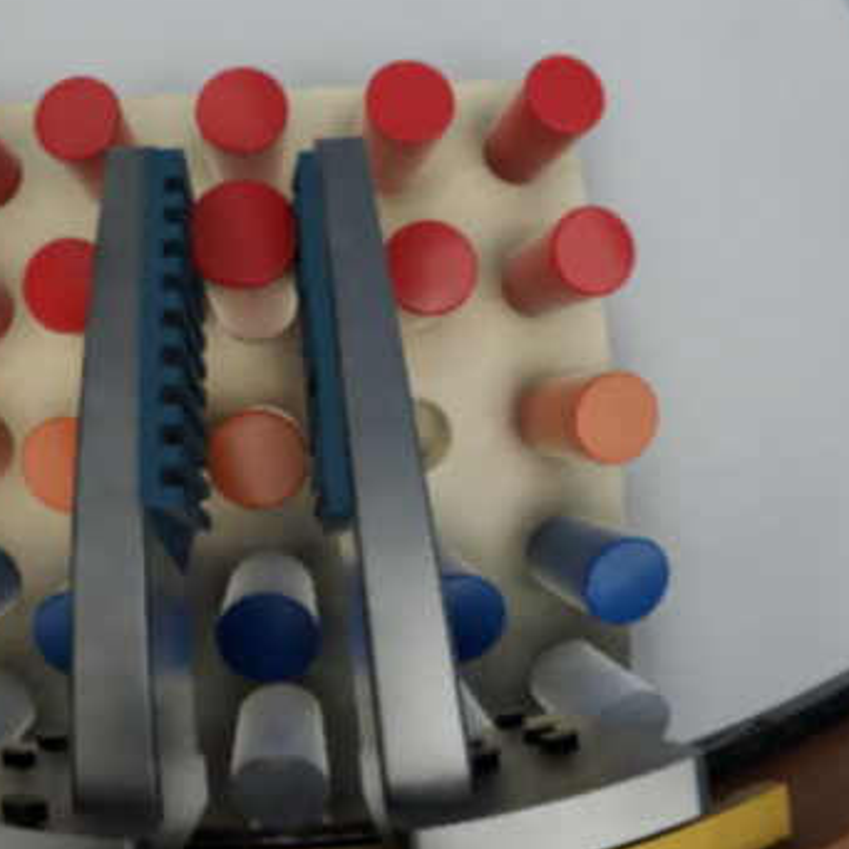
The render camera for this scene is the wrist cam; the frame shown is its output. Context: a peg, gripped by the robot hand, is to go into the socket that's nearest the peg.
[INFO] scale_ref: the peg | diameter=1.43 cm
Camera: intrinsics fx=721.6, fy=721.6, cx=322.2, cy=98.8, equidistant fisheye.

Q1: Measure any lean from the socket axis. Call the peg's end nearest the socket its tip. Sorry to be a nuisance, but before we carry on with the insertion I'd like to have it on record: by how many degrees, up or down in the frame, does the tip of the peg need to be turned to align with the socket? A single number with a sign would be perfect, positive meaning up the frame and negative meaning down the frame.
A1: +5°
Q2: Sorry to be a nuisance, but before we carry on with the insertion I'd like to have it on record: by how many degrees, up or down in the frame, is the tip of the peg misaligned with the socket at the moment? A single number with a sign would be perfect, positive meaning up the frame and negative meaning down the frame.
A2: -5°
